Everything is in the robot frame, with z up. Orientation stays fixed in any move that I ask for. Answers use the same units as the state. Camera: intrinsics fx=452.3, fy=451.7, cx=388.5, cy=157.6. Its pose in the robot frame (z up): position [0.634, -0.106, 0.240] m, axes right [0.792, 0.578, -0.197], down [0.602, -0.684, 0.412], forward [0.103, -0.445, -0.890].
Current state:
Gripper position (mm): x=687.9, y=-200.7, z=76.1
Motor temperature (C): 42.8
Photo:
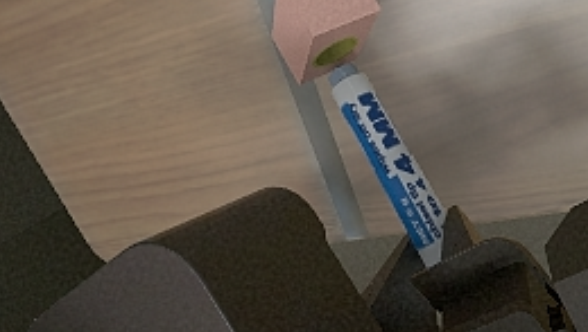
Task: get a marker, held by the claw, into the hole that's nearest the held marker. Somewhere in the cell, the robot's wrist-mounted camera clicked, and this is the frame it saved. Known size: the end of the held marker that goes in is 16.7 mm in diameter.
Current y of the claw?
-200.7 mm
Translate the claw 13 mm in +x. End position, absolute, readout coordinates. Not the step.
x=700.9, y=-200.7, z=76.1
